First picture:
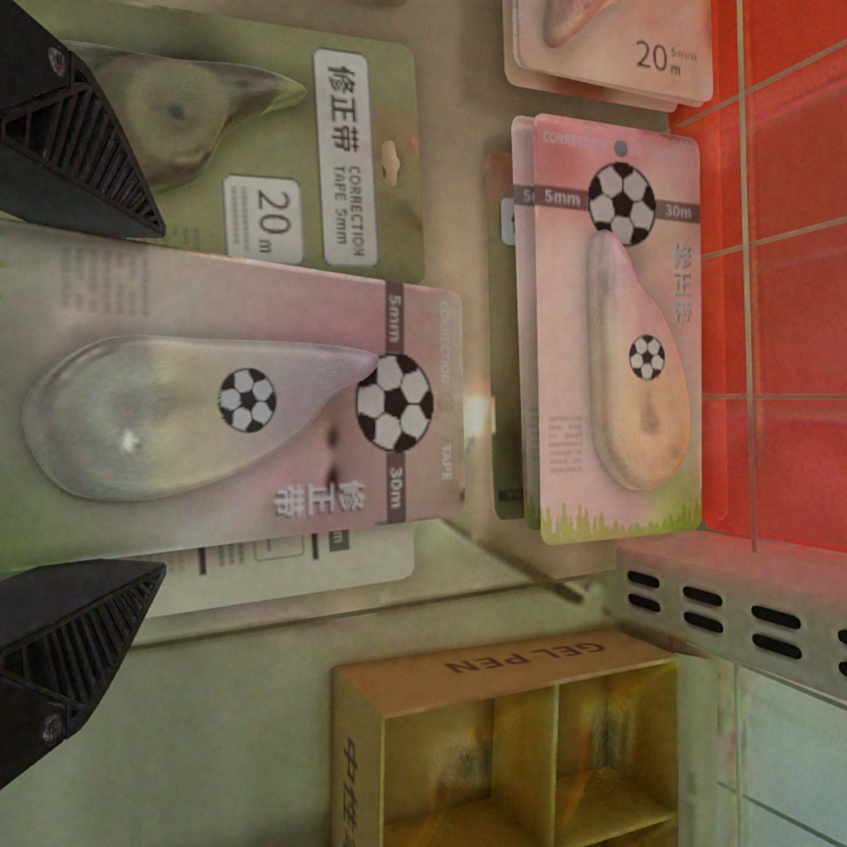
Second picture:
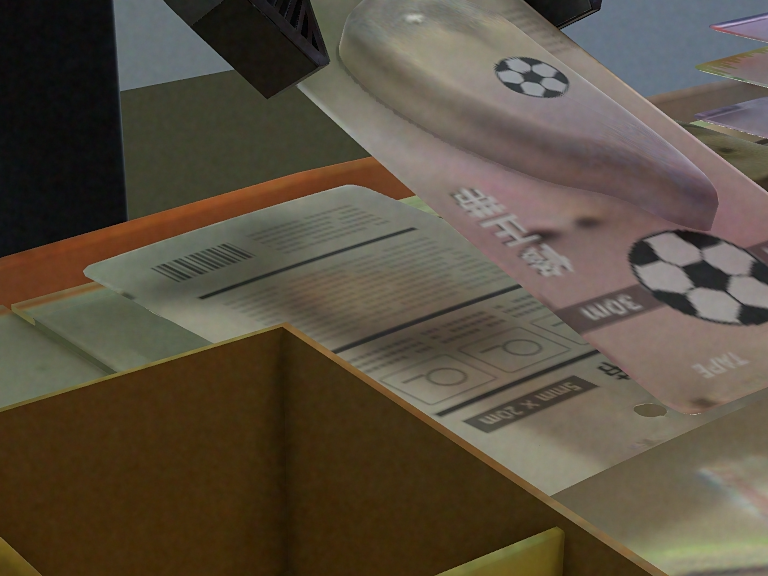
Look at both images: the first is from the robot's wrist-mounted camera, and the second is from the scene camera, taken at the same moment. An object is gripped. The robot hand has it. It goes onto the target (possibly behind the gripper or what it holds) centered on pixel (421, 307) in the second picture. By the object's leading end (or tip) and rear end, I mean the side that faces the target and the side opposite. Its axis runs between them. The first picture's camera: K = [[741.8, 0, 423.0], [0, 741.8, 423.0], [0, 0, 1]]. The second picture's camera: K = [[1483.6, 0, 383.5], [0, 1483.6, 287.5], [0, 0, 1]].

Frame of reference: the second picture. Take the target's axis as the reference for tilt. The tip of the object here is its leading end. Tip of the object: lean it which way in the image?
Right

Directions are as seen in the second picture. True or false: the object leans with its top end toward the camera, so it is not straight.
True

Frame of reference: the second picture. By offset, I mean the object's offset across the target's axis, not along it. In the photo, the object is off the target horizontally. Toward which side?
The right side

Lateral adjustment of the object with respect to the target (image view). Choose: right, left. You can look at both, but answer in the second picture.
Left

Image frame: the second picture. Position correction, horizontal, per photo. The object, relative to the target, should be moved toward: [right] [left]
Left
